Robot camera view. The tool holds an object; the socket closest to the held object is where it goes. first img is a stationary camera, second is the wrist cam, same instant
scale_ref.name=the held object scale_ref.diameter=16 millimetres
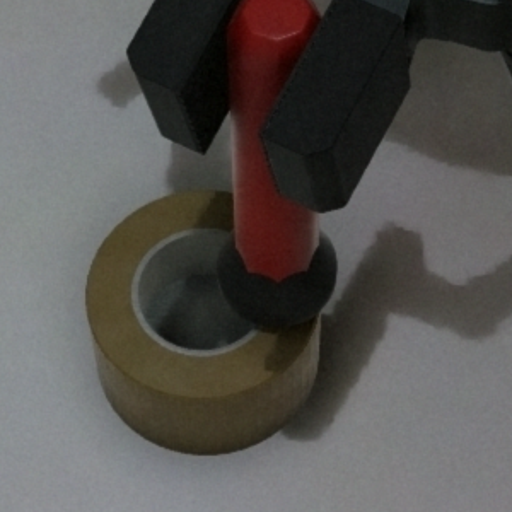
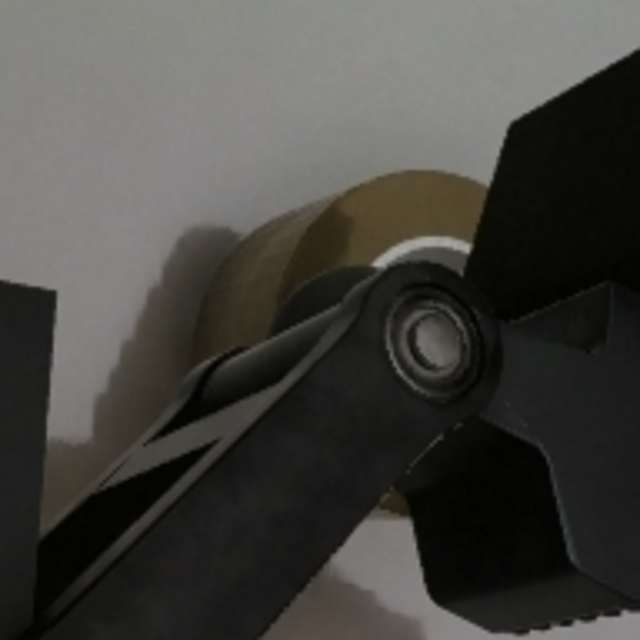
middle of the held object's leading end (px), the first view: (277, 275)
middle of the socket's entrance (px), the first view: (202, 291)
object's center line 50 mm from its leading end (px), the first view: (276, 64)
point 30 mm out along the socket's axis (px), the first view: (194, 179)
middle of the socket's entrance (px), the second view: (443, 342)
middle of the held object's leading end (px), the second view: (351, 361)
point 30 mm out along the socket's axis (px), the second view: (637, 304)
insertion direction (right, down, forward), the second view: [-0.60, 0.12, 0.79]
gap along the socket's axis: 1.6 mm
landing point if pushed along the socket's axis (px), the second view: (342, 363)
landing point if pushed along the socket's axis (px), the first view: (277, 280)
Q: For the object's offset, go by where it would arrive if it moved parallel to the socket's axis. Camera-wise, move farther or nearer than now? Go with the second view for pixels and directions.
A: Farther
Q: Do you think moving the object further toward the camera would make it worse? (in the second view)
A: Yes
